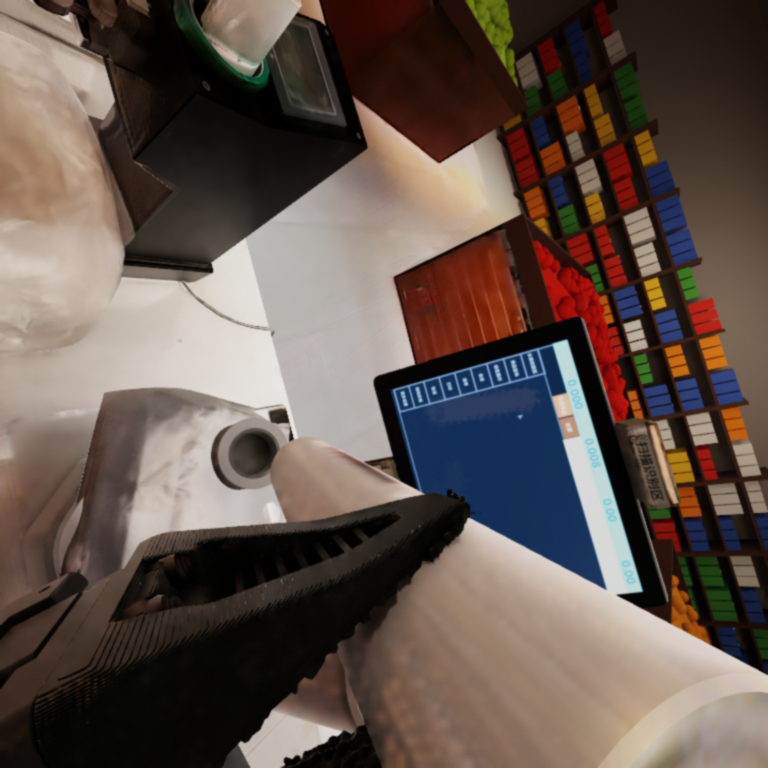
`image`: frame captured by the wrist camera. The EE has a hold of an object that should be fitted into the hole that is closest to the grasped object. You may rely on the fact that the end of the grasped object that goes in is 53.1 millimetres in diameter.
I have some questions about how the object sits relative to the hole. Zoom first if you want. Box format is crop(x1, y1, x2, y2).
crop(120, 330, 450, 660)
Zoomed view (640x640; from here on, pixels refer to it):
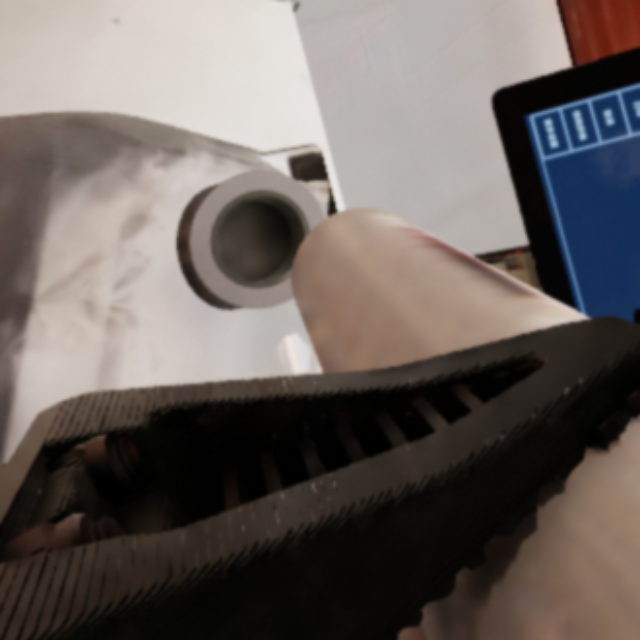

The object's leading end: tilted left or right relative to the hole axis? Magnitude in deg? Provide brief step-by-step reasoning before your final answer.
Leading end at (359,273)
50 mm back along its center line: (382,297)
If it were straight, that would be at (407,271)
The difference has a component of 22.8 px left
At about 2.74 px/mm, that's 22.8 / 2.74 = 8.3 mm
Its rear end leans asin(8.3 / 50) = 10° that way, so its leading end points right
Answer: Right, 10 deg

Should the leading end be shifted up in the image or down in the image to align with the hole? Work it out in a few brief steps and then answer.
Leading end at (359,273), hole at (261,238)
Gap along the axis ≈ 228.9 mm
Pushed straight in, it lands at (241,275)
Its miss has a component of 37.7 px down in the image
Scale that way ≈ 1.58 px/mm
Offset = 37.7 / 1.58 = 23.9 mm
Answer: Up

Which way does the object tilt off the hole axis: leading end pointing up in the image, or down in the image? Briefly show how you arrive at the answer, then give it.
Leading end at (359,273)
50 mm back along its center line: (382,297)
If it were straight, that would be at (407,271)
The difference has a component of 26.1 px down in the image
At about 2.98 px/mm, that's 26.1 / 2.98 = 8.8 mm
Its rear end leans asin(8.8 / 50) = 10° that way, so its leading end points up in the image
Answer: Up

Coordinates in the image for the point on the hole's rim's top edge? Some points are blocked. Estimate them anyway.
(264,195)

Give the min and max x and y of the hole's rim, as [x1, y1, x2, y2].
[216, 195, 304, 282]

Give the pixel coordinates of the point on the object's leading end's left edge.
(291,270)

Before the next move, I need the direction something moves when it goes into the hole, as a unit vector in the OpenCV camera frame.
[-0.49, 0.18, 0.85]

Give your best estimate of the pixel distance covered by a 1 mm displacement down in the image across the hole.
1.6

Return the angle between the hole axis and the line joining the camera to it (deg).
13 deg

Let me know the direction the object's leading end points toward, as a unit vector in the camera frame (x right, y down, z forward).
[-0.33, 0.02, 0.94]
